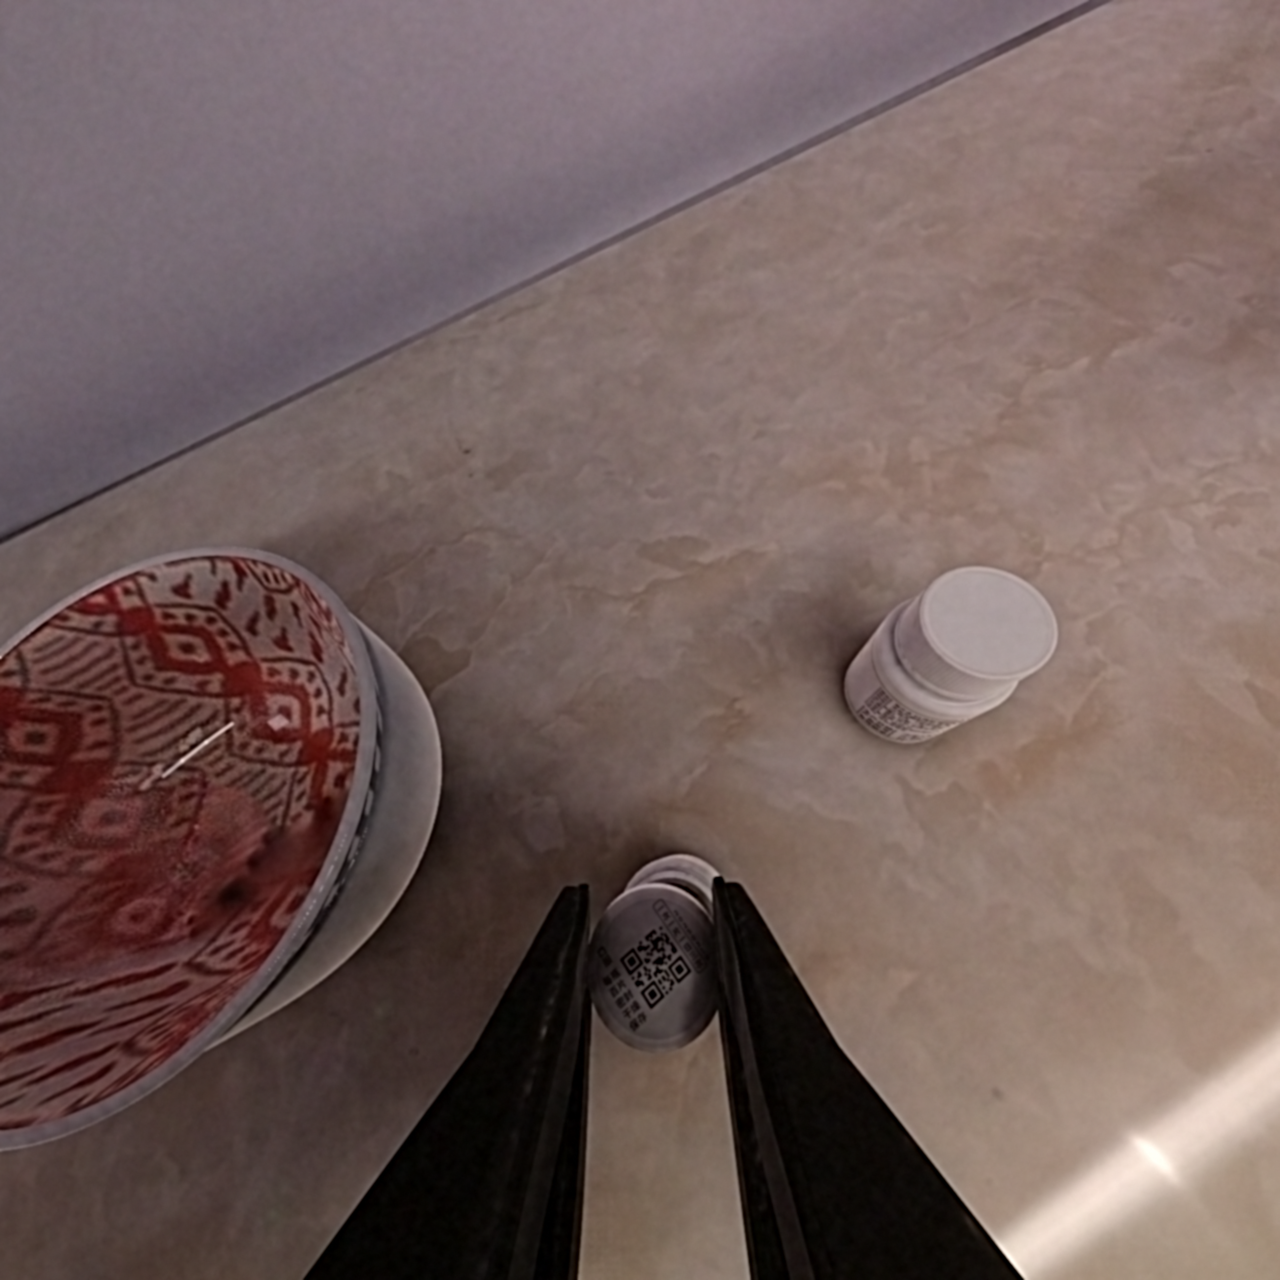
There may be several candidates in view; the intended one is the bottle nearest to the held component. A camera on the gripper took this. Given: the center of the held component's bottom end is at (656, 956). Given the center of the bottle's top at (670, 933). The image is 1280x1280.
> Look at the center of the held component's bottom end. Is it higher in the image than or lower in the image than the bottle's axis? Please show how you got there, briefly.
Leading end at (656, 956), bottle at (670, 933)
Gap along the axis ≈ 6.9 mm
Pushed straight on, it lands at (659, 949)
Its miss has a component of 15.7 px toward the bottom of the picture
Scale that way ≈ 5.41 px/mm
Offset = 15.7 / 5.41 = 2.9 mm
Answer: lower
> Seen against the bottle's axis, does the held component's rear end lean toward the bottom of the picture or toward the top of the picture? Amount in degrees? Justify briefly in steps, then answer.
Leading end at (656, 956)
10 mm back along its center line: (655, 964)
If it were straight, that would be at (650, 968)
The difference has a component of 4.1 px toward the top of the picture
At about 6.48 px/mm, that's 4.1 / 6.48 = 0.6 mm
Its rear end leans asin(0.6 / 10) = 3° that way, so its leading end points toward the bottom of the picture
Answer: 3° up
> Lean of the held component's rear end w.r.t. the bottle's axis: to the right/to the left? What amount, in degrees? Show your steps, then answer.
Leading end at (656, 956)
10 mm back along its center line: (655, 964)
If it were straight, that would be at (650, 968)
The difference has a component of 5.1 px to the right
At about 5.46 px/mm, that's 5.1 / 5.46 = 0.9 mm
Its rear end leans asin(0.9 / 10) = 5° that way, so its leading end points to the left
Answer: 5° right
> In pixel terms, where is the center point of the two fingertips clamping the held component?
(653, 911)
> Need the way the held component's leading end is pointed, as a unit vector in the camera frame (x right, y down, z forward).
[0.04, 0.44, 0.90]
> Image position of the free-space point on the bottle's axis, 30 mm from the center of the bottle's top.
(655, 966)
